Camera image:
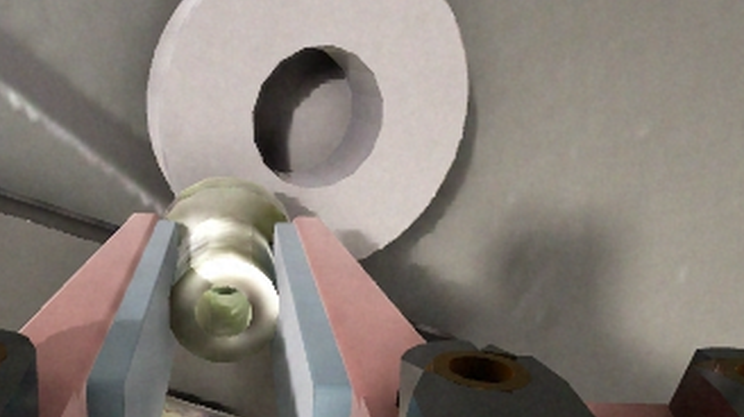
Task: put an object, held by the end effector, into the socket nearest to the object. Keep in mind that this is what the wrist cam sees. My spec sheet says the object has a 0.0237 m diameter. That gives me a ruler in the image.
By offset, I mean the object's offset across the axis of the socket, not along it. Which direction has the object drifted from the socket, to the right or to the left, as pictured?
It has drifted to the left.

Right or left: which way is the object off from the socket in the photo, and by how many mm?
Left, 20 mm

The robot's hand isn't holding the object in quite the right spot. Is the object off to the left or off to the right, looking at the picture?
It's off to the left.

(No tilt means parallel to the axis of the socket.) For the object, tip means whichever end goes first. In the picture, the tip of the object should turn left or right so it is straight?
left

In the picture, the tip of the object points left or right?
right

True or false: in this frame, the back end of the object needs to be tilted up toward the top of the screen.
True

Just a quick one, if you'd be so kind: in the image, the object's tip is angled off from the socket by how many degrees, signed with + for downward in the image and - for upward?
-3.6°

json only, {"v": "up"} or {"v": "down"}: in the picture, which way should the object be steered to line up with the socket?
{"v": "up"}
